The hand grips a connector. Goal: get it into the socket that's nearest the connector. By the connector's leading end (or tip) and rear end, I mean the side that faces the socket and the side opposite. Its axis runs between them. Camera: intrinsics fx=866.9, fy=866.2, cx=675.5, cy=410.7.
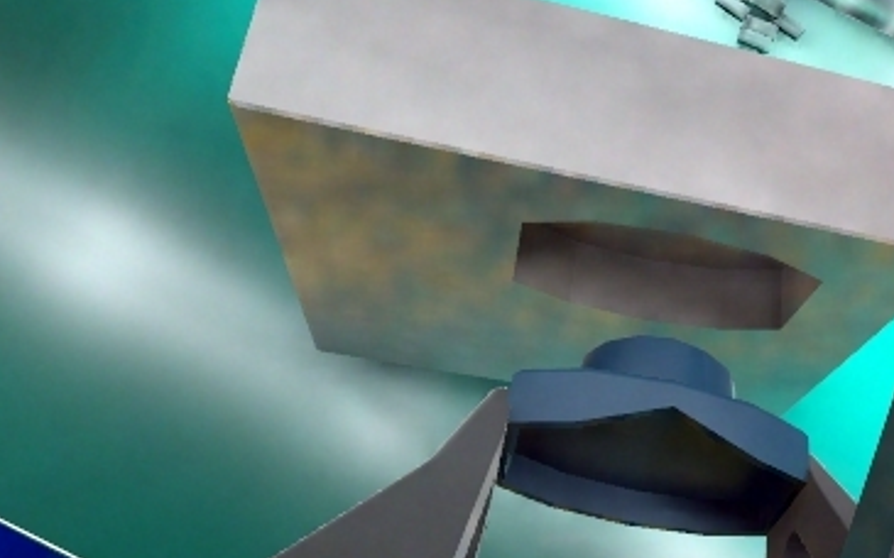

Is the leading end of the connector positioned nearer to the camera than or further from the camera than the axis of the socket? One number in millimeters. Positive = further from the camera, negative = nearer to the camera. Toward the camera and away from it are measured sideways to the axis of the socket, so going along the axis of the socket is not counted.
+2
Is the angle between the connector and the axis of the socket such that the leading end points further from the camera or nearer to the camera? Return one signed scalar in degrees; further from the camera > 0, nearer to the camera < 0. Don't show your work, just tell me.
+16
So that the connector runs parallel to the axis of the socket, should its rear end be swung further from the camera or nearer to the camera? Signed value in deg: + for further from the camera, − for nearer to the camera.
+16
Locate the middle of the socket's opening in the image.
(663, 281)
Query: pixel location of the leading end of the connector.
(657, 374)
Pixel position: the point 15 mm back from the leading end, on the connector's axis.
(651, 442)
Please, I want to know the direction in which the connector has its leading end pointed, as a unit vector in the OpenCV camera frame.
[0.06, -0.81, 0.59]
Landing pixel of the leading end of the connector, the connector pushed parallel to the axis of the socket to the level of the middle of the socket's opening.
(665, 287)
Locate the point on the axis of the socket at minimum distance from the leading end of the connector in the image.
(655, 369)
